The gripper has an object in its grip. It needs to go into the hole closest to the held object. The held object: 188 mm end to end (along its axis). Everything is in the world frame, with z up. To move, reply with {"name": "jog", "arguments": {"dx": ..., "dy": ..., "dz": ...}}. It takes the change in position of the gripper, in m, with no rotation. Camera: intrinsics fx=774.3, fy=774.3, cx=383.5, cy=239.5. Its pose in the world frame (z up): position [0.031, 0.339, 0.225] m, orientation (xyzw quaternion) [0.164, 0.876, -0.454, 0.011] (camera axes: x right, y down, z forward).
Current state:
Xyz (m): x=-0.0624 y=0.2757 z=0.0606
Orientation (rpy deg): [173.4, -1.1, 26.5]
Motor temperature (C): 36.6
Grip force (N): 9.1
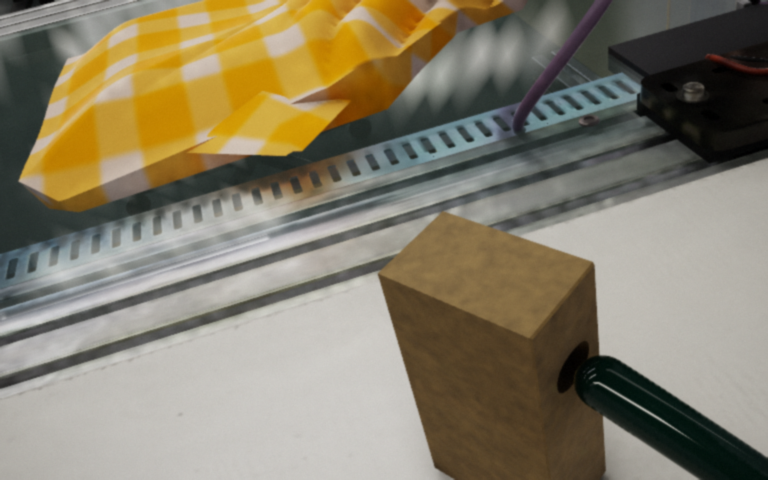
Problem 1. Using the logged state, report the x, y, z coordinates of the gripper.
x=-0.0624 y=0.2757 z=0.0606
